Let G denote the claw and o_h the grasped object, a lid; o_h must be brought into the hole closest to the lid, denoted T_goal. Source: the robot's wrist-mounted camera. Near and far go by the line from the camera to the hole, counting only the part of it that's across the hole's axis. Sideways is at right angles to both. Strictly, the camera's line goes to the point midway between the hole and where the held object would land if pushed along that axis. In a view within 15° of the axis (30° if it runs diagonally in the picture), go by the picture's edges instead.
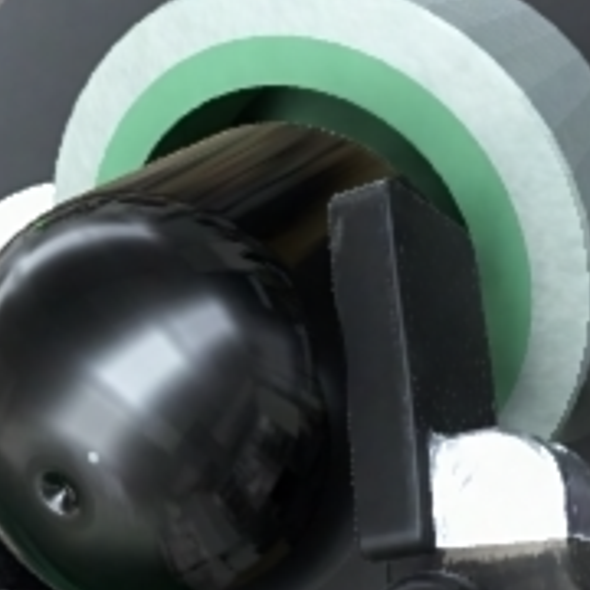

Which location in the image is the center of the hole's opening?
[287, 283]
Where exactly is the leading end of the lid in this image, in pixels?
[291, 308]
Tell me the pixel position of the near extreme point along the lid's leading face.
[431, 202]
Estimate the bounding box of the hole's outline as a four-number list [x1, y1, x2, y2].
[124, 86, 480, 459]
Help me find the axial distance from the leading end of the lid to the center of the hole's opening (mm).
3
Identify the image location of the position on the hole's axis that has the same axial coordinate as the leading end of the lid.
[278, 290]
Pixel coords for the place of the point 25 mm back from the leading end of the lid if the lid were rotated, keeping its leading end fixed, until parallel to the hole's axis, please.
[199, 379]
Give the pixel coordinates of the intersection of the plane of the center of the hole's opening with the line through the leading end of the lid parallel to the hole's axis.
[300, 301]
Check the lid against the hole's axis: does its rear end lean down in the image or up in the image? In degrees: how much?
1° down
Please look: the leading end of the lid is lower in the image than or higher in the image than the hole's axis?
Lower
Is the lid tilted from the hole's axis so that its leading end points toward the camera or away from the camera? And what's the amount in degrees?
1° away
